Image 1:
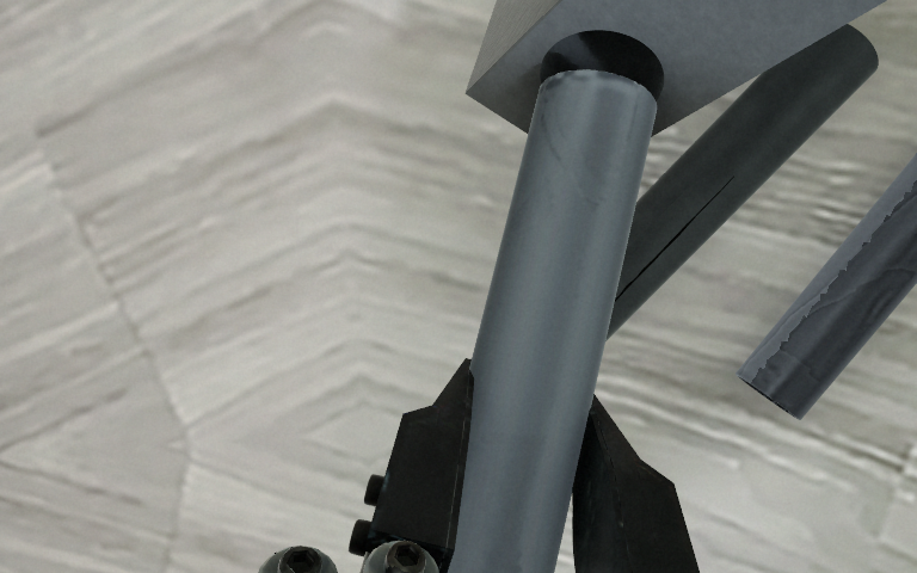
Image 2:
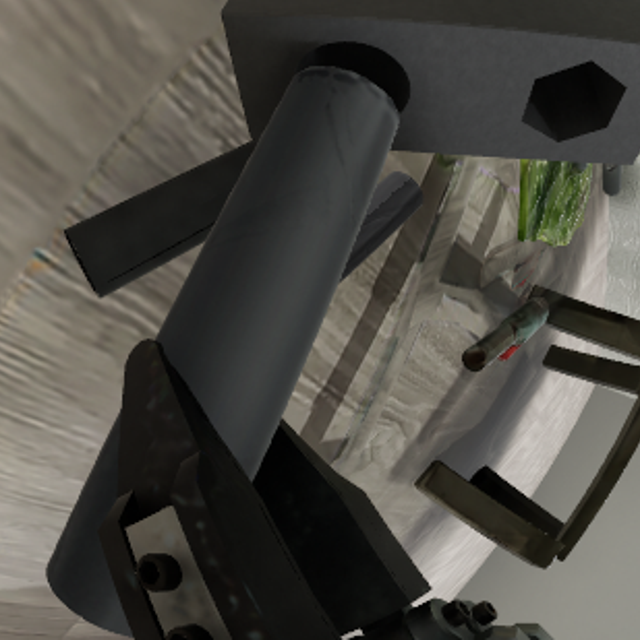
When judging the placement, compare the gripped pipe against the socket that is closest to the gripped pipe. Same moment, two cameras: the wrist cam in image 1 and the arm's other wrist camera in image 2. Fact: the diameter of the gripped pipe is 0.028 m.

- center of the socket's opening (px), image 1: (600, 80)
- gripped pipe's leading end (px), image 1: (597, 100)
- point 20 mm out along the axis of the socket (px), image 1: (585, 145)
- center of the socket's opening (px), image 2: (351, 88)
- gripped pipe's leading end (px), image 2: (344, 105)
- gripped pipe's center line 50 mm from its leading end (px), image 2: (256, 297)
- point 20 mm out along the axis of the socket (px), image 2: (341, 150)
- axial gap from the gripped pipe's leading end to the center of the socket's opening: 5 mm
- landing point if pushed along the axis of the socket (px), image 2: (346, 91)
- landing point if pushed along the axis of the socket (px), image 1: (600, 85)

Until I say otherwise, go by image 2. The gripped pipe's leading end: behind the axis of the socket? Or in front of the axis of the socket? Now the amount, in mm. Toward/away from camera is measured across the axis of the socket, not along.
behind, 1 mm

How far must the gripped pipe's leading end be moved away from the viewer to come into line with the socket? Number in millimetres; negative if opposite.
-1

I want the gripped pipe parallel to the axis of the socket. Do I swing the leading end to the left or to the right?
left

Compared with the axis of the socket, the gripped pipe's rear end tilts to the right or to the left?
left

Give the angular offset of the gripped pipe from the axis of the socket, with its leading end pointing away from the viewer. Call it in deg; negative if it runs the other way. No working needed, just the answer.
-10

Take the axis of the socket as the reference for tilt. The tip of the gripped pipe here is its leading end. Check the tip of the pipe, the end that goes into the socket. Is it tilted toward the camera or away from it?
Toward the camera

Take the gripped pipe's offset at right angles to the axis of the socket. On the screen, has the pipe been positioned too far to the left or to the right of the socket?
It has been positioned too far to the left.

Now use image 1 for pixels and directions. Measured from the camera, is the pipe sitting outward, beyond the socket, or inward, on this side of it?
Outward

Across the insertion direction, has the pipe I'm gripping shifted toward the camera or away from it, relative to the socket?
It has shifted away from the camera.
